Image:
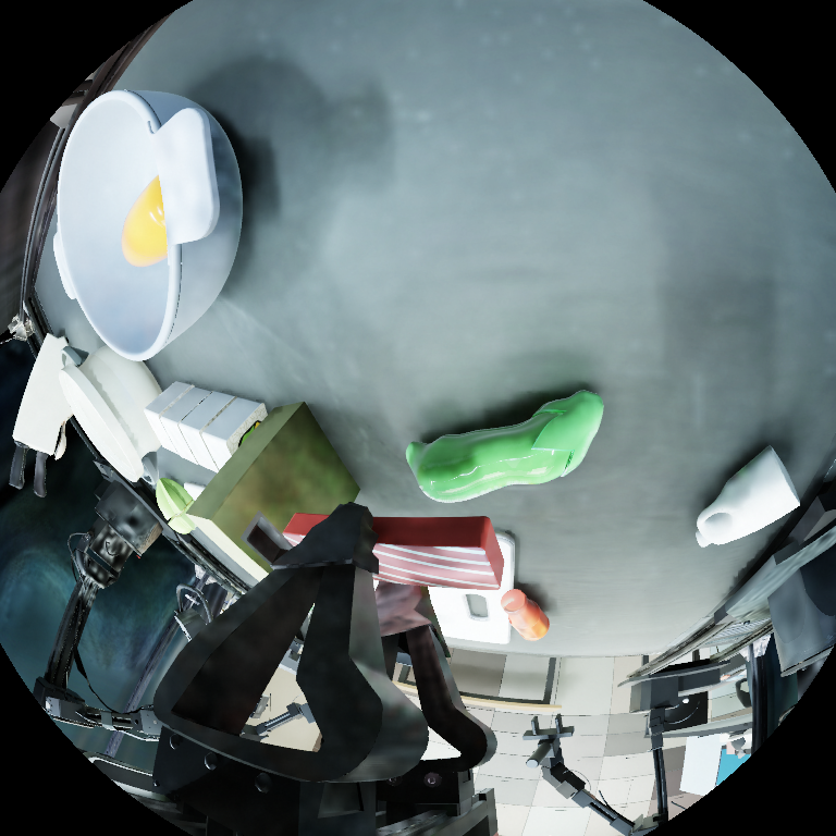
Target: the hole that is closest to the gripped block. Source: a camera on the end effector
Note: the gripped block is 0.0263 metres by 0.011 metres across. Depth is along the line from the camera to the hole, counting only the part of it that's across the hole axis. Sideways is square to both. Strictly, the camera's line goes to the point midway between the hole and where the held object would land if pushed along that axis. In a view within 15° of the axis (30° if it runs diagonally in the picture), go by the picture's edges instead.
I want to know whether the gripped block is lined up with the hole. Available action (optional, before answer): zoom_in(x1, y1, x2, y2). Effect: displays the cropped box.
zoom_in(160, 400, 540, 780)
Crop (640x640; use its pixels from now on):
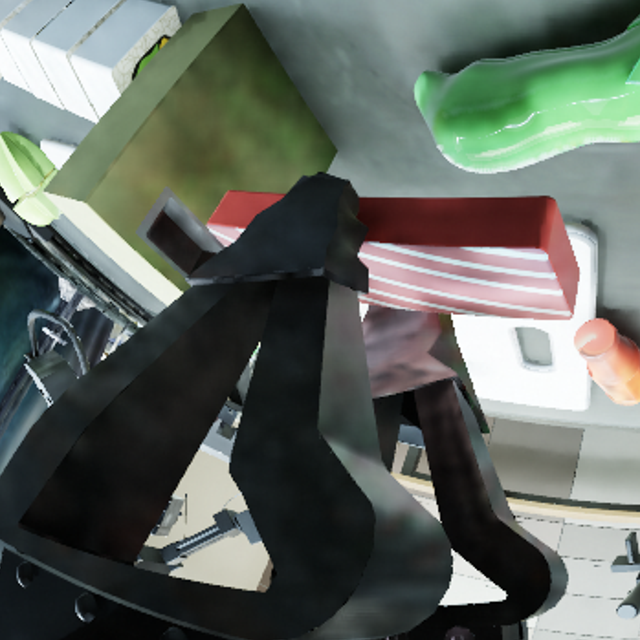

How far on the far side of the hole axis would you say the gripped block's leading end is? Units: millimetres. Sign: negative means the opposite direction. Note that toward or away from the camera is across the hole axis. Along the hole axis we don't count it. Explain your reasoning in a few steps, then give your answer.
Leading end at (245, 240), hole at (189, 246)
Gap along the axis ≈ 27.5 mm
Pushed straight in, it lands at (177, 227)
Its miss has a component of 15.4 px towards the camera
Scale that way ≈ 2.76 px/mm
Offset = 15.4 / 2.76 = 5.6 mm
Answer: -5.6

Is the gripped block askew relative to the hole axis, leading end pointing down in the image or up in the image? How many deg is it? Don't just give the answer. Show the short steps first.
Leading end at (245, 240)
50 mm back along its center line: (429, 259)
If it were straight, that would be at (431, 262)
The difference has a component of 3.0 px up in the image
At about 5.05 px/mm, that's 3.0 / 5.05 = 0.6 mm
Its back end leans asin(0.6 / 50) = 1° that way, so its leading end points down in the image
Answer: 1° down

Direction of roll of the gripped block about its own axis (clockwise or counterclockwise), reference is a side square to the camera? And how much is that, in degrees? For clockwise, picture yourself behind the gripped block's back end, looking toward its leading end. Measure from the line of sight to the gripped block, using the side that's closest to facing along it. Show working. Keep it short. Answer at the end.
Across its leading end, its midline runs from (235, 258) to (256, 222)
Square to the camera, that would run from (243, 262) to (248, 218)
So it's rolled about 31° clockwise
Answer: 31° clockwise

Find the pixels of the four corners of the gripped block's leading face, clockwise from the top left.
(226, 188), (283, 253), (265, 287), (202, 224)

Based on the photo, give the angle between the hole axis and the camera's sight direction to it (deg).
40
